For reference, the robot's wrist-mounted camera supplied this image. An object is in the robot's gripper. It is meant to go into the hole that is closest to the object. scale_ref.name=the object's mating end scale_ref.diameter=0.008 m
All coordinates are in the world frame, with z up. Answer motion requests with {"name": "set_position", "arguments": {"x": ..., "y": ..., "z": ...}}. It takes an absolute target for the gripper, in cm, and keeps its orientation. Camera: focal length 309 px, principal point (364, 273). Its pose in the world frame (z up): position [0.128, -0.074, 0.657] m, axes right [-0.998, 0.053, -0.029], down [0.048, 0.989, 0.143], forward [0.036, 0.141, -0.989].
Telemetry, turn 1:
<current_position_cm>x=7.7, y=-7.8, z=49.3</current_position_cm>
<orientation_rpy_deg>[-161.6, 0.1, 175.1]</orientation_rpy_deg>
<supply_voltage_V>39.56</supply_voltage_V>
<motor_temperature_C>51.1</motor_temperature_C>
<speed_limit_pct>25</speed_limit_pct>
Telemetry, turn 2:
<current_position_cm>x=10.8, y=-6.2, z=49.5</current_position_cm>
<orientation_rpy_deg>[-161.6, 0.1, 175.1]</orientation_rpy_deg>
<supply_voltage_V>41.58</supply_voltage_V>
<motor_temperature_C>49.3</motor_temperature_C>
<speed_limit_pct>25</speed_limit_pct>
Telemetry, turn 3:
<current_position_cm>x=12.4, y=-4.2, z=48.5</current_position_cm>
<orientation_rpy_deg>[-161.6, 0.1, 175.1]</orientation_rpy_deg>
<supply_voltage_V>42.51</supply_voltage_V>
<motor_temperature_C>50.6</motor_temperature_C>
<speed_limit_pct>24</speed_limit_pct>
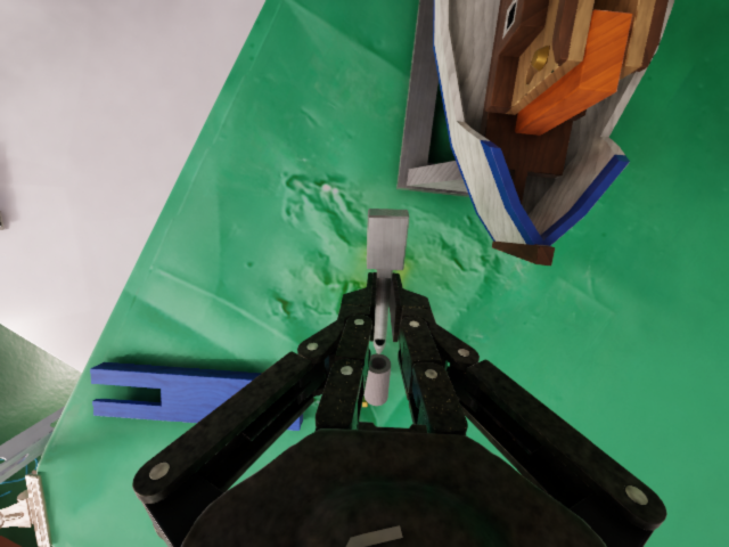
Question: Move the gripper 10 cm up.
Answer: {"name": "set_position", "arguments": {"x": 12.4, "y": -4.2, "z": 58.5}}
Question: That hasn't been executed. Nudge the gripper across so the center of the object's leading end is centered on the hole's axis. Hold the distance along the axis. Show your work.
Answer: Now at x=12.4, y=-4.2, z=48.5
Move by x=0.0, y=-0.2, z=-0.4
x: 12.4 + 0.0 = 12.4
y: -4.2 - 0.2 = -4.4
z: 48.5 - 0.4 = 48.1
So: {"name": "set_position", "arguments": {"x": 12.4, "y": -4.4, "z": 48.1}}
